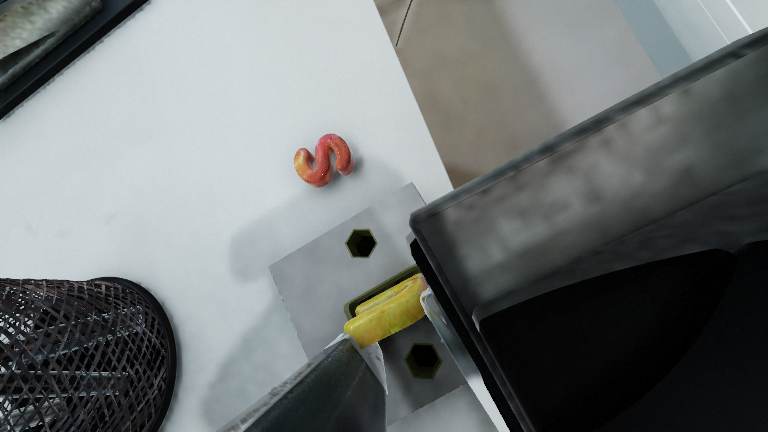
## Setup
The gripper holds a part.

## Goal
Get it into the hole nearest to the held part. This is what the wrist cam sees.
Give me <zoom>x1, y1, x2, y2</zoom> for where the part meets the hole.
<zoom>320, 230, 480, 390</zoom>
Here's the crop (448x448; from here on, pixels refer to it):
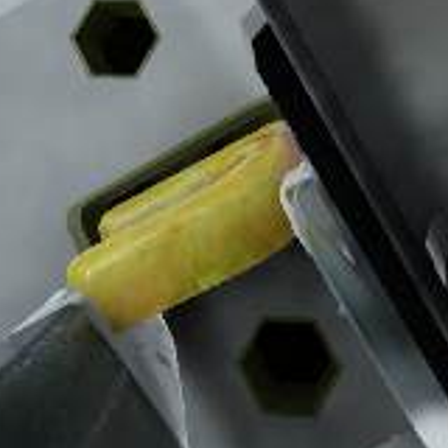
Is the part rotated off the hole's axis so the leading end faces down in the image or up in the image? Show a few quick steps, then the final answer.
Leading end at (208, 190)
20 mm back along its center line: (186, 248)
If it were straight, that would be at (175, 198)
The difference has a component of 50.2 px down in the image
At about 11.57 px/mm, that's 50.2 / 11.57 = 4.3 mm
Its tail end leans asin(4.3 / 20) = 12° that way, so its leading end points up in the image
Answer: Up
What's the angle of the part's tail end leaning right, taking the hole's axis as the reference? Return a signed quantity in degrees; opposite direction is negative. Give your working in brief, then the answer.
Leading end at (208, 190)
20 mm back along its center line: (186, 248)
If it were straight, that would be at (175, 198)
The difference has a component of 9.5 px right
At about 10.96 px/mm, that's 9.5 / 10.96 = 0.9 mm
Its tail end leans asin(0.9 / 20) = 3° that way, so its leading end points left
Answer: 3
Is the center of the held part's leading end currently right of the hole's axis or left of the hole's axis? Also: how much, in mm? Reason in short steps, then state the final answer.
Leading end at (208, 190), hole at (197, 192)
Gap along the axis ≈ 1.4 mm
Pushed straight in, it lands at (210, 190)
Its miss has a component of 13.8 px right
Scale that way ≈ 8.75 px/mm
Offset = 13.8 / 8.75 = 1.6 mm
Answer: Right, 1.6 mm
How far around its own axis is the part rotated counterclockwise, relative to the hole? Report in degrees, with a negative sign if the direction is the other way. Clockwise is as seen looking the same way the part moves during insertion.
-1
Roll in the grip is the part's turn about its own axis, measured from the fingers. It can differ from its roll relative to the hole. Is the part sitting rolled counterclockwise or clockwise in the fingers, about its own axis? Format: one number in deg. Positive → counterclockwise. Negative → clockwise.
0
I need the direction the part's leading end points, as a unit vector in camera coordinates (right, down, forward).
[0.13, -0.01, 0.99]
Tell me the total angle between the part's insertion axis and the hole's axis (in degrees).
13°
